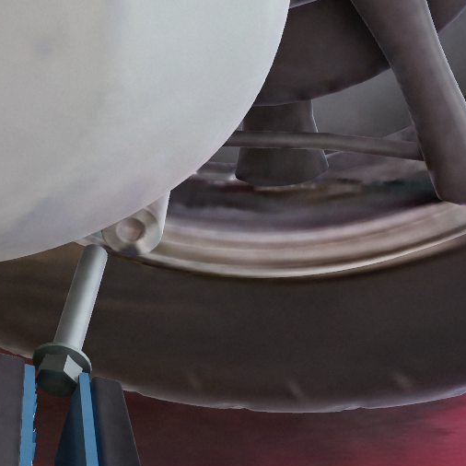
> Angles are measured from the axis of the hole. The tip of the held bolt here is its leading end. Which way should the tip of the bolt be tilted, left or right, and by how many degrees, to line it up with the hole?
Left, 2 degrees
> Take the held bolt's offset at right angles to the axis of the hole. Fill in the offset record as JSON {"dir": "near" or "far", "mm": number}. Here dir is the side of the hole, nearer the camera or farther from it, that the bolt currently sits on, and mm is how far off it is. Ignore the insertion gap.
{"dir": "near", "mm": 2}
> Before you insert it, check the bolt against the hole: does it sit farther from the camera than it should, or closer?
Closer
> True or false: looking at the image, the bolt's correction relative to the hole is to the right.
True
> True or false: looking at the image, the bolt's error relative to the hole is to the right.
False
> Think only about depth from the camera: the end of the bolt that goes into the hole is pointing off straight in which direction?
Toward the camera
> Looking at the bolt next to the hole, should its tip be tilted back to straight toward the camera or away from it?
Its tip should be tilted back away from the camera.
